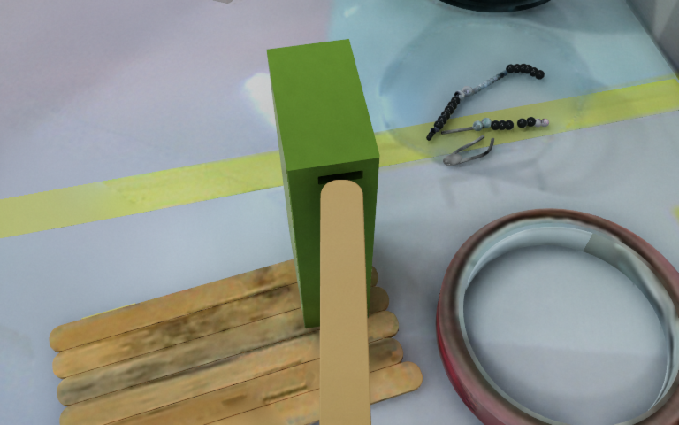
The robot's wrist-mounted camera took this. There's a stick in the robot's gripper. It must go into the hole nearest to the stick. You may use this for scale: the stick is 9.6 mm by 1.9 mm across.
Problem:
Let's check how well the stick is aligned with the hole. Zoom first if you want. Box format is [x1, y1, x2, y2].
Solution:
[250, 90, 500, 340]
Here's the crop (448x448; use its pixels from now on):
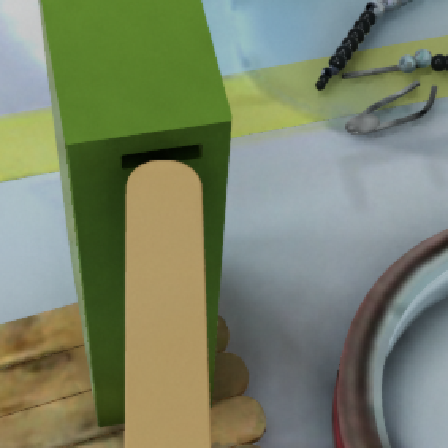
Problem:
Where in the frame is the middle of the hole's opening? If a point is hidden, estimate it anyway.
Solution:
x=162, y=156
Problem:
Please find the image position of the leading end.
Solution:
x=163, y=164
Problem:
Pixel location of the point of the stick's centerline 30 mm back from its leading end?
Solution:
x=166, y=377
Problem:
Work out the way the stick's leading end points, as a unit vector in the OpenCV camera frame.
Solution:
[-0.01, -0.84, 0.55]
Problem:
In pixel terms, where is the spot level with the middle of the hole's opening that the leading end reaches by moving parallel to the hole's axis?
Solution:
x=158, y=138
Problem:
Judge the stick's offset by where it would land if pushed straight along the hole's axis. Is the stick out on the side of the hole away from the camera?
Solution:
No
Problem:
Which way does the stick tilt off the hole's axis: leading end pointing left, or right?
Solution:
Right
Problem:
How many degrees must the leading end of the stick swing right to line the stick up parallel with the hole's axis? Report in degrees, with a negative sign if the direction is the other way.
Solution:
-9
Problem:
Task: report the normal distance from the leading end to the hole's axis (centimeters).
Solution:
0.41 cm
